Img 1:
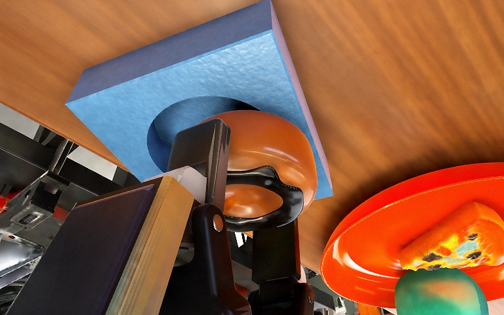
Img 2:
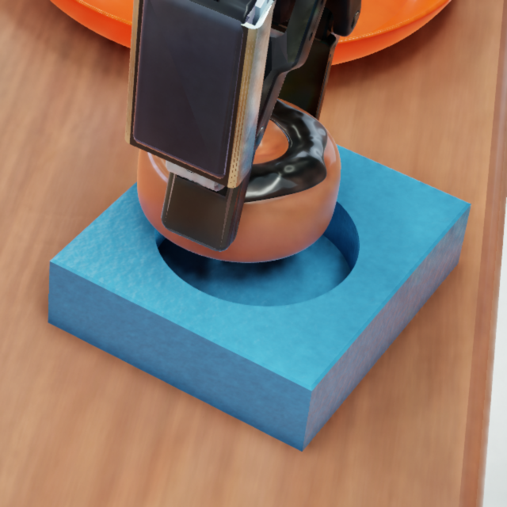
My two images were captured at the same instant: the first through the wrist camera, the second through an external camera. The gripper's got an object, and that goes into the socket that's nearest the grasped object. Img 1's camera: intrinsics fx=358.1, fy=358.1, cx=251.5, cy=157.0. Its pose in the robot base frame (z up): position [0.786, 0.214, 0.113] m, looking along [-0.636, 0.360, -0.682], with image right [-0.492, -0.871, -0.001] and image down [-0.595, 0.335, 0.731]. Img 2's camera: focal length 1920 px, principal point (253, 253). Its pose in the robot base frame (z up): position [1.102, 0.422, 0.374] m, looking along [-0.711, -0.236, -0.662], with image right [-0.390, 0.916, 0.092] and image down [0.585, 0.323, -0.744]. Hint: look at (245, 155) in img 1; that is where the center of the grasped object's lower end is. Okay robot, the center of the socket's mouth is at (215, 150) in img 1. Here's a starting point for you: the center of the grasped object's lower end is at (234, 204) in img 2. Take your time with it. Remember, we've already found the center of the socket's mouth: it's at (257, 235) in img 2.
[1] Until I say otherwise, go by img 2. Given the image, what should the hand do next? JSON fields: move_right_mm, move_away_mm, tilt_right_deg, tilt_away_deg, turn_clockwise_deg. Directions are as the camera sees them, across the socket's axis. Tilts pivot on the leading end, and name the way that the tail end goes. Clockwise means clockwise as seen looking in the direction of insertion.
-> {"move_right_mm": 7.9, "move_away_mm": -10.9, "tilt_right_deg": -1, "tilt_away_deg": -3, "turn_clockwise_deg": 0}
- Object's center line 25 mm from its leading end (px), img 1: (245, 202)
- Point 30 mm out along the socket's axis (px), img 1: (210, 205)
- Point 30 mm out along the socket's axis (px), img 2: (267, 157)
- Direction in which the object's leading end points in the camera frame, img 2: [-0.12, 0.78, 0.62]
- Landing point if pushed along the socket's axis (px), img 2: (234, 208)
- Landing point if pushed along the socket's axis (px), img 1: (245, 152)
